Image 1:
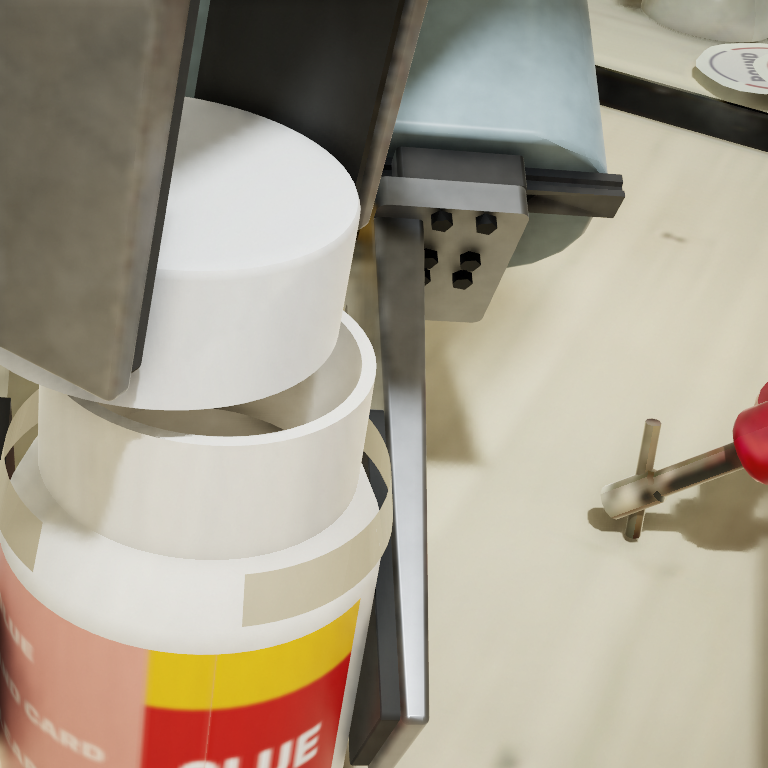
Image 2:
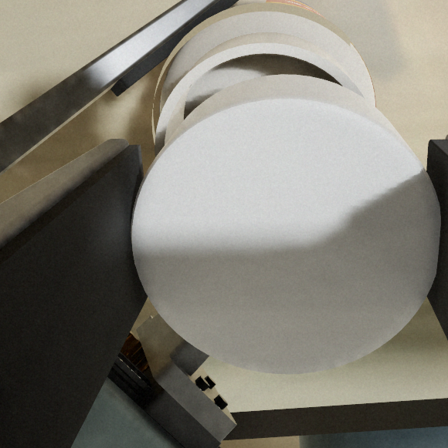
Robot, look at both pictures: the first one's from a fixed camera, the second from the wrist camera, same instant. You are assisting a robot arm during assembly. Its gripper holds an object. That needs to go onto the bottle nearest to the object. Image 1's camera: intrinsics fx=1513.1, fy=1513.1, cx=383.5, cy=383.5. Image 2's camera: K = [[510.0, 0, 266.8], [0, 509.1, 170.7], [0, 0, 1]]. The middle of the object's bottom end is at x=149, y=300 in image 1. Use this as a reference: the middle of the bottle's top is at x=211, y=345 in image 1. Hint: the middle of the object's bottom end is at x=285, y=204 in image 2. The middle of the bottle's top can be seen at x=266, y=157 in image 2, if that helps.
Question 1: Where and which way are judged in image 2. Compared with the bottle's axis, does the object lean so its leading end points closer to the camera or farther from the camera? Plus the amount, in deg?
farther, 2°
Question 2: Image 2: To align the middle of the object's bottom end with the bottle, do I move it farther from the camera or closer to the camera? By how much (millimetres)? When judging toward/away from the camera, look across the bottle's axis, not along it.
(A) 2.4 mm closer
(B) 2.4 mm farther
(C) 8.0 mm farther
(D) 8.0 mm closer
D
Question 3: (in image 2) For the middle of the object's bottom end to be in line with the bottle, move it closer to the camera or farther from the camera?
closer
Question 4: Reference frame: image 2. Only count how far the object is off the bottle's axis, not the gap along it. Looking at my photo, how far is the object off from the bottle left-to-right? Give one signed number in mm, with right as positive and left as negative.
+4.0 mm
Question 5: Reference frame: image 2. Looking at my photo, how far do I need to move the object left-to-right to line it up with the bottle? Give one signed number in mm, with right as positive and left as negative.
-4.0 mm
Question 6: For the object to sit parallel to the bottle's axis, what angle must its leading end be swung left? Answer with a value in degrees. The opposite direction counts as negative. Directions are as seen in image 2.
1
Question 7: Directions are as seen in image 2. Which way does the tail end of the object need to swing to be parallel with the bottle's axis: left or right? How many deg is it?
right, 1°
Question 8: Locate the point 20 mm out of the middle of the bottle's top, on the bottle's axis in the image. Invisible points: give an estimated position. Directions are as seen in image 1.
x=223, y=217
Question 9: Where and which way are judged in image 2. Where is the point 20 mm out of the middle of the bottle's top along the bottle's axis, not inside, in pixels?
x=263, y=197
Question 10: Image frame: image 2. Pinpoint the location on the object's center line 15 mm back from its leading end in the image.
x=285, y=238
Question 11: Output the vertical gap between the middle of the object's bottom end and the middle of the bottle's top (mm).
5.8 mm
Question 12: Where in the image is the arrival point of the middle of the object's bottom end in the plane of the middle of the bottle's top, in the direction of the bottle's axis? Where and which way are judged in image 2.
x=284, y=192
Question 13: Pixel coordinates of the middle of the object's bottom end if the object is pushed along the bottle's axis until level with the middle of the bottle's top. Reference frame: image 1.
x=147, y=336
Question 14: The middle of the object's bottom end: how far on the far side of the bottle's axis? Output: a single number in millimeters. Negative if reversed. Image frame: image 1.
1.1
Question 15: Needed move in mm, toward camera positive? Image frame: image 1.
1.1 mm
